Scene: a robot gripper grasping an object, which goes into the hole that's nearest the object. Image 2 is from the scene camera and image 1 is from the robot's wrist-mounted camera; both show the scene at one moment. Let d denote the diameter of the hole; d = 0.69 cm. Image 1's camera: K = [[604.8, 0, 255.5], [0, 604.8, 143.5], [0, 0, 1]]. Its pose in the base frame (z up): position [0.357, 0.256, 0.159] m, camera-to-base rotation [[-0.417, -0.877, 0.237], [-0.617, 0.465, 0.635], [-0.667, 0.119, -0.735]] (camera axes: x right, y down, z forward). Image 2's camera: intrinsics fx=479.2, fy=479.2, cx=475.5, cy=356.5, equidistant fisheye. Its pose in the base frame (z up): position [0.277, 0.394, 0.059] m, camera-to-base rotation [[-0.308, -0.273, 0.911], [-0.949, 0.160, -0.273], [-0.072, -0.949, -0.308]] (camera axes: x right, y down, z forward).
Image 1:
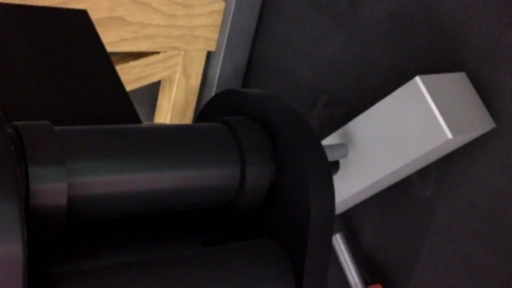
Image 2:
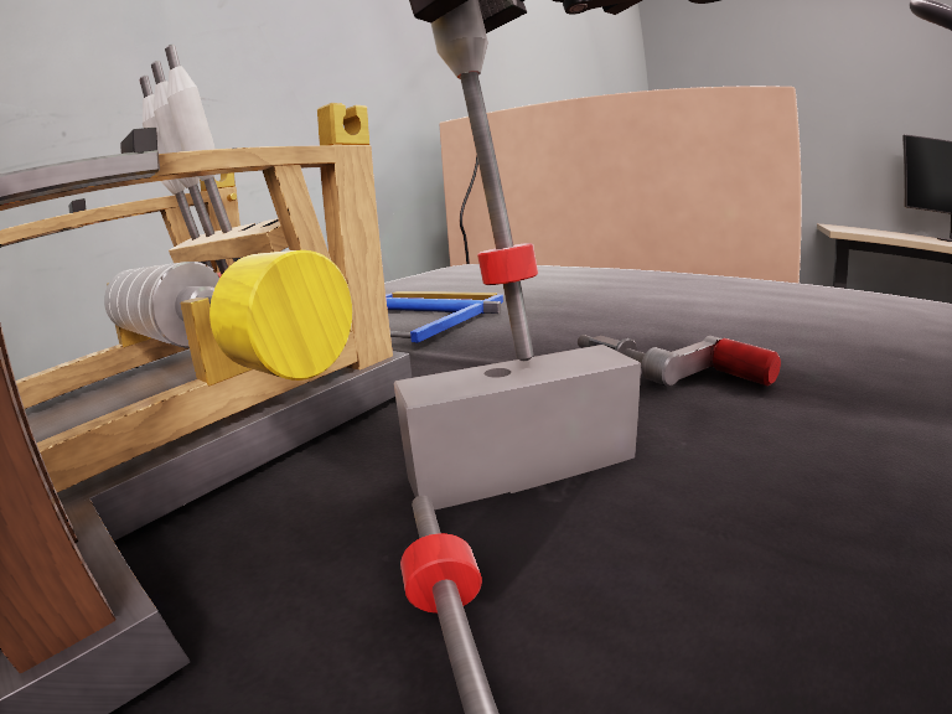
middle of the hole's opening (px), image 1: (329, 164)
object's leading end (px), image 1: (344, 150)
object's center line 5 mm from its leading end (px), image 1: (332, 152)
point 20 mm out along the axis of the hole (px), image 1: (286, 175)
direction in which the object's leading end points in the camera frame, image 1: [0.76, -0.09, 0.64]
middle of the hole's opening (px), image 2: (497, 372)
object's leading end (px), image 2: (525, 359)
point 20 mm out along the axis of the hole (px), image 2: (492, 294)
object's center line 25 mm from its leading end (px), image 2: (507, 263)
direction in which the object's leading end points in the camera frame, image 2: [0.20, 0.95, 0.26]
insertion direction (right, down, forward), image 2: [0.07, 0.95, 0.31]
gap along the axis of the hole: 2.0 mm
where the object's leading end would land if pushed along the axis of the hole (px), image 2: (526, 366)
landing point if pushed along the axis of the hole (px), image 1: (348, 149)
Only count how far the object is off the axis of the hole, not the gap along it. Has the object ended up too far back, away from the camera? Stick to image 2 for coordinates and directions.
Yes
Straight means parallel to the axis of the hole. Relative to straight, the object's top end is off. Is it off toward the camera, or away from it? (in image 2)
away
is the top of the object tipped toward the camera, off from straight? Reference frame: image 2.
no
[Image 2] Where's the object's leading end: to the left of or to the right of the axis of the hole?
right
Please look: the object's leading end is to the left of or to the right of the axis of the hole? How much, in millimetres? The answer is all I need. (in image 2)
7.3 mm right
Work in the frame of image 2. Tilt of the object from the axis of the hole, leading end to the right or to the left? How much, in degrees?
7.4° right
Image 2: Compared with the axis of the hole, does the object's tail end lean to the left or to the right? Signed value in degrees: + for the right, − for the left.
-7.4
